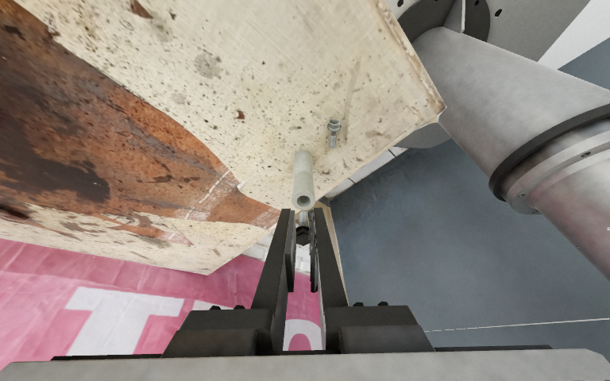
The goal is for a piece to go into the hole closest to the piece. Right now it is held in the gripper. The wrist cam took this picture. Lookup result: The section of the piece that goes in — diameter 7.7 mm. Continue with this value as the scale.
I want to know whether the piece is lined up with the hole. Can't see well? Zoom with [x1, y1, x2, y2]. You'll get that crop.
[250, 160, 350, 260]
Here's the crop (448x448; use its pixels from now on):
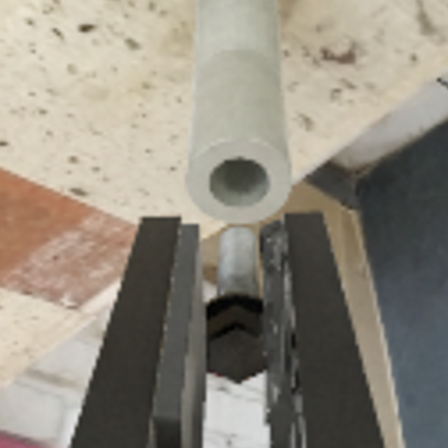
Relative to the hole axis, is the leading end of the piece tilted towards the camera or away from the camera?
away
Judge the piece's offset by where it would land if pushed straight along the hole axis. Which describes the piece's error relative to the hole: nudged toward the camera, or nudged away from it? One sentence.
It's nudged away from the camera.
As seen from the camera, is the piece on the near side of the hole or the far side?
far
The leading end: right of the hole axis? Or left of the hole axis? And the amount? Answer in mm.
left, 0.3 mm
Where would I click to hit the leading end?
(238, 243)
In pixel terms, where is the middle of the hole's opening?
(239, 183)
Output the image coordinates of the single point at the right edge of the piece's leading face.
(257, 243)
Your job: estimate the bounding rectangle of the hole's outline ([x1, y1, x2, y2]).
[208, 157, 270, 207]
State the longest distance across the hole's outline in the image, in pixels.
62 px
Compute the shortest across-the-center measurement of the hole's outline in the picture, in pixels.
50 px
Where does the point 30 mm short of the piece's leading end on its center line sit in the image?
(237, 330)
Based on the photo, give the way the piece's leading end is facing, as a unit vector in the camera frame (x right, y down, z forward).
[0.00, -0.38, 0.93]
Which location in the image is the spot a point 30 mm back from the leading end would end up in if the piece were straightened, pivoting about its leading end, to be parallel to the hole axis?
(239, 354)
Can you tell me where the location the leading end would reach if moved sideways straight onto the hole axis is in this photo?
(239, 232)
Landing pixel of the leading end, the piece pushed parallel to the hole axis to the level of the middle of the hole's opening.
(237, 193)
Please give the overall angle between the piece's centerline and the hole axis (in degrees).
10°
